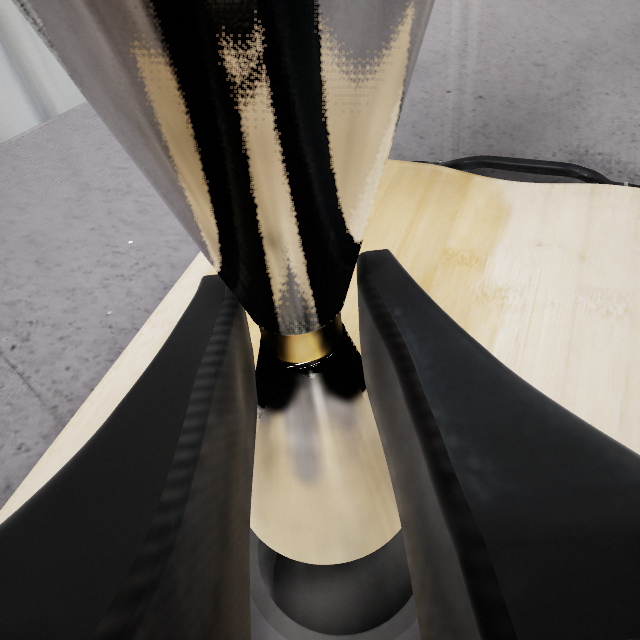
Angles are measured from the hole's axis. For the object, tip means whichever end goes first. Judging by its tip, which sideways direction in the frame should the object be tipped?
Right
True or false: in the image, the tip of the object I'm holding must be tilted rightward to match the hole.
True
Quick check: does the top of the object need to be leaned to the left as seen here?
Yes.
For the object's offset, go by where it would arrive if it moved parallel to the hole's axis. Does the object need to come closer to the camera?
Yes.
